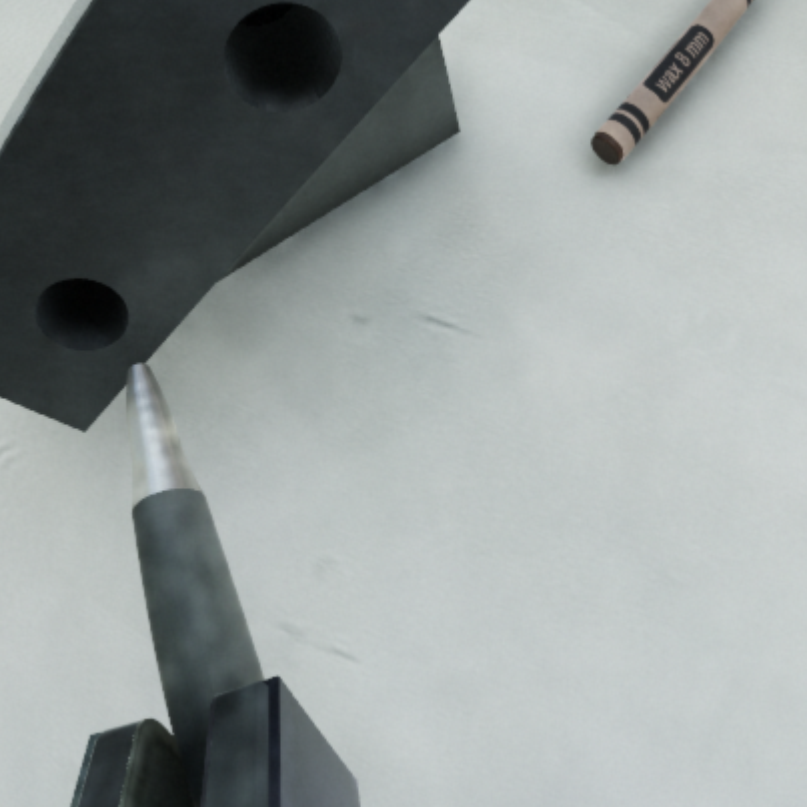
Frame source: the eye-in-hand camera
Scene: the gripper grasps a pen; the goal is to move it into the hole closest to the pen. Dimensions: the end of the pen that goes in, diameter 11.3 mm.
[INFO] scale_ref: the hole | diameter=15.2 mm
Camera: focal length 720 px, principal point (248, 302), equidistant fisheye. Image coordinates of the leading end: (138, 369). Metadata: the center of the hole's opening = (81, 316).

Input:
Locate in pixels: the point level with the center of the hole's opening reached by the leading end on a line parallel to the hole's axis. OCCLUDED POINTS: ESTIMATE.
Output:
(140, 325)
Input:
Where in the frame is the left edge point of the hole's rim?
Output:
(34, 311)
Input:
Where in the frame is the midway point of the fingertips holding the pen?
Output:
(229, 754)
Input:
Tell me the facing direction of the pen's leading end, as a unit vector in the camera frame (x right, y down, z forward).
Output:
[-0.26, -0.72, 0.65]
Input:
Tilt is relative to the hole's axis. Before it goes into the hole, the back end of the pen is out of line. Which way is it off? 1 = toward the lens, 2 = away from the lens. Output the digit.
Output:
2
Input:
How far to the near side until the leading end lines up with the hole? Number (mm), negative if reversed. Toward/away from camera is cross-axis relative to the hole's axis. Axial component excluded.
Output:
+1
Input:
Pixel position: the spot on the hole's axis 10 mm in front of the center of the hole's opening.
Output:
(75, 360)
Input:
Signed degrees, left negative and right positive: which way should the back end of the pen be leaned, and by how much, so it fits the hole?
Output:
-11°
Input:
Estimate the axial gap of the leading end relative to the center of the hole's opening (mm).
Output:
10
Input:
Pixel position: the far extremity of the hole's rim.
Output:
(79, 350)
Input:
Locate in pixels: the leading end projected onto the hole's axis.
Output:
(75, 359)
